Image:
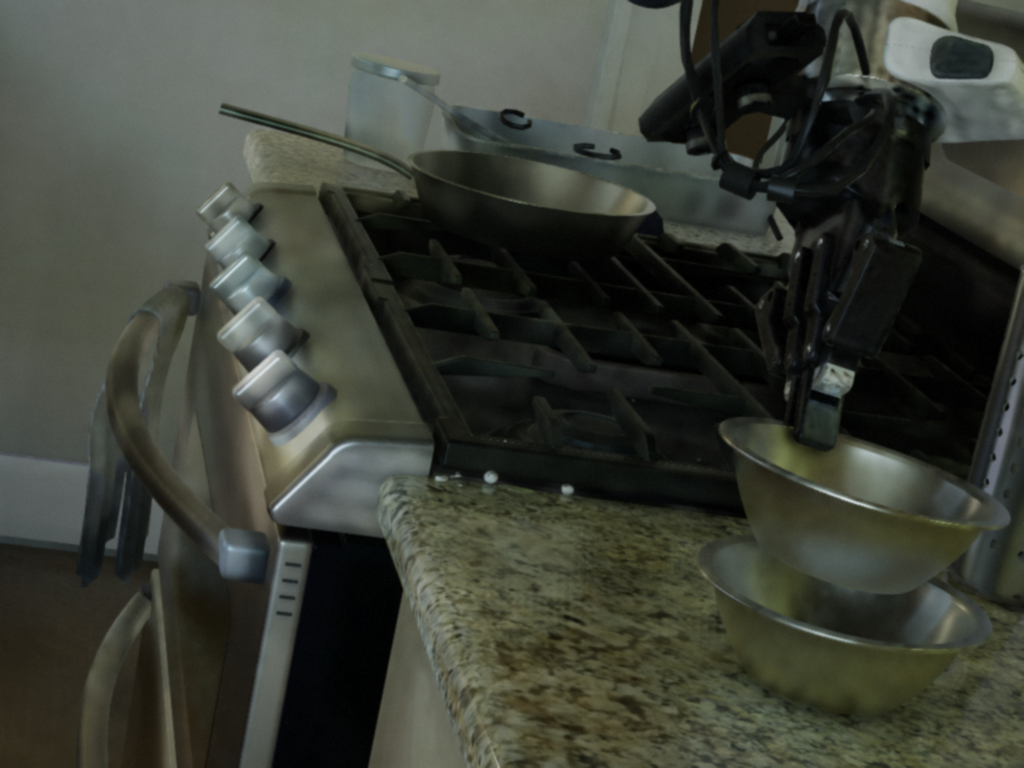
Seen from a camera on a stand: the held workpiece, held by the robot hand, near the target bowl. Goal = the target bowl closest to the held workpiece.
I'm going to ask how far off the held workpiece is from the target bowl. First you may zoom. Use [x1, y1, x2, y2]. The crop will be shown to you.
[484, 220, 1024, 760]
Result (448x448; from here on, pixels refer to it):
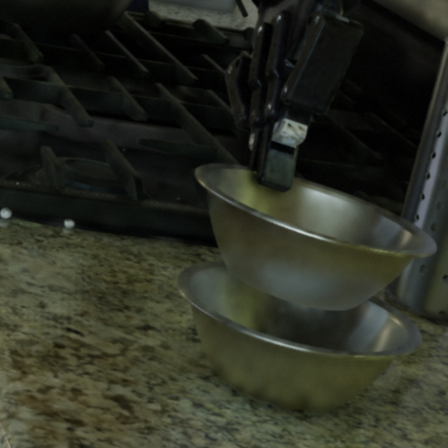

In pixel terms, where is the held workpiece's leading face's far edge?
(293, 271)

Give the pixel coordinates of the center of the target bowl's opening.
(298, 305)

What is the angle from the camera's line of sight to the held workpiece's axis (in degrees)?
76.1

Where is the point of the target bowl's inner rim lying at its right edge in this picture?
(409, 334)

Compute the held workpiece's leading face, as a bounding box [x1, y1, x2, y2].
[226, 261, 353, 312]

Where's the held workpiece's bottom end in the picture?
(289, 286)

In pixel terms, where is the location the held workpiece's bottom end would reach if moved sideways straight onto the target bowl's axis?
(302, 292)

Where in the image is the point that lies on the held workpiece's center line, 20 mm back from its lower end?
(300, 253)

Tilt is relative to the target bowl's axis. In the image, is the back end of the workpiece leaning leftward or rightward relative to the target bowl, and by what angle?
Rightward, 4.1°

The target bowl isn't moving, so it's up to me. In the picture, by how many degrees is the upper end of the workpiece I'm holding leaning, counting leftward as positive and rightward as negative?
-4.1°

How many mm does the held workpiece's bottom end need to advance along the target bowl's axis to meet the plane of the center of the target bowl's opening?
8.5 mm

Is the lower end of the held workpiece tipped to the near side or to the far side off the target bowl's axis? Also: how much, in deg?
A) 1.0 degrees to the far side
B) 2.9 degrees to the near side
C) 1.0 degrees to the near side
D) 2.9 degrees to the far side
B

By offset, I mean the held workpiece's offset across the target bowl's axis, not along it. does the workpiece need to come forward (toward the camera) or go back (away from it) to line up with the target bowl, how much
forward, 4.9 mm

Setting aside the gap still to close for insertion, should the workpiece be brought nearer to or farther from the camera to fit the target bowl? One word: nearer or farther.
nearer

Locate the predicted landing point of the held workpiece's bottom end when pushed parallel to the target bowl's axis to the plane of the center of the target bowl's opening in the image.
(285, 300)
